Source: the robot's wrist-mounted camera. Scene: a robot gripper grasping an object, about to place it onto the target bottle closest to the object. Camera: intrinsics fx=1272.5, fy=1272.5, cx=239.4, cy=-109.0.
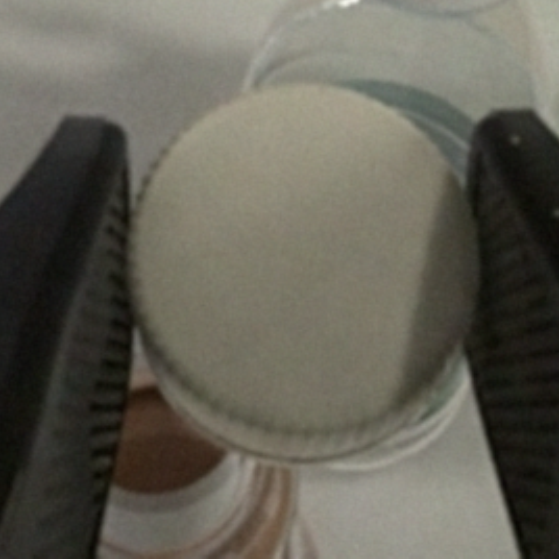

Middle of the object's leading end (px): (297, 291)
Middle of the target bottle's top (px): (155, 401)
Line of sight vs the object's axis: 15°
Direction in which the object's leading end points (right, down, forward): [0.01, 0.54, 0.84]
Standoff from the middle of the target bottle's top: 36 mm
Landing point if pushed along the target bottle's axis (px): (277, 433)
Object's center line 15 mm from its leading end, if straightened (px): (308, 212)

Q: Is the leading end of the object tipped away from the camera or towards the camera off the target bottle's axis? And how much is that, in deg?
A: Away, 12°

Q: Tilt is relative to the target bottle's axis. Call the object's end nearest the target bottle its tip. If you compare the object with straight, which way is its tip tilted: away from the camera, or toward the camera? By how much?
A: Away from the camera, 12 degrees

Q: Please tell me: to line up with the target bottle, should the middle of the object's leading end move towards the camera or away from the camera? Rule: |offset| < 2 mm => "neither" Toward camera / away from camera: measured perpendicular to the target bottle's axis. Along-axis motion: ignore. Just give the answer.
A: Away
